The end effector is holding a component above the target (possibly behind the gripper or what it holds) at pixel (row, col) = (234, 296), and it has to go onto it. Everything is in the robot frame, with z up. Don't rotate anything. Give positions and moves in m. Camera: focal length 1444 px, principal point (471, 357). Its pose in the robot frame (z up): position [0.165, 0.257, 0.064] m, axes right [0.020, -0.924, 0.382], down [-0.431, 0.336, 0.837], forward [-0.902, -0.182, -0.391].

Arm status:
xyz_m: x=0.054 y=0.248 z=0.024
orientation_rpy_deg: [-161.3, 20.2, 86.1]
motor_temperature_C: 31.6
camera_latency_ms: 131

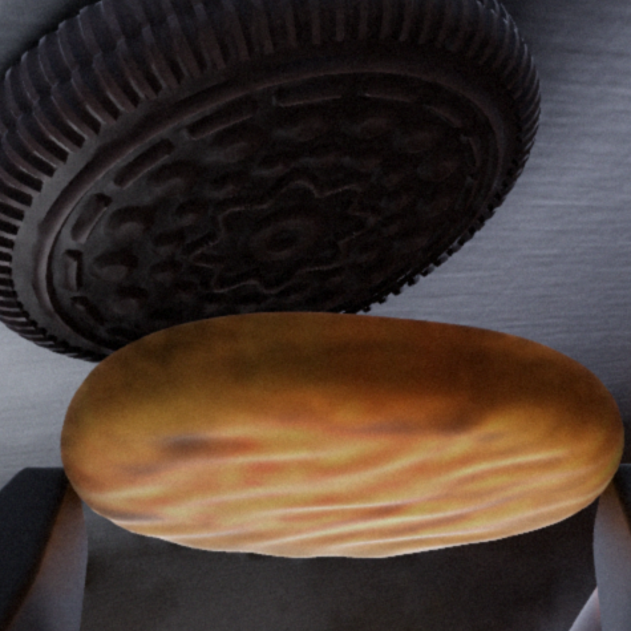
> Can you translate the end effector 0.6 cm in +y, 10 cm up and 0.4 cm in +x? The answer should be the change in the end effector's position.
x=0.004 y=0.006 z=0.100
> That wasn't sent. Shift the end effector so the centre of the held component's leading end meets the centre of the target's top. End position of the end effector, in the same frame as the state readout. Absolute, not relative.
x=0.067 y=0.247 z=0.015
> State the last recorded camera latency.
131 ms
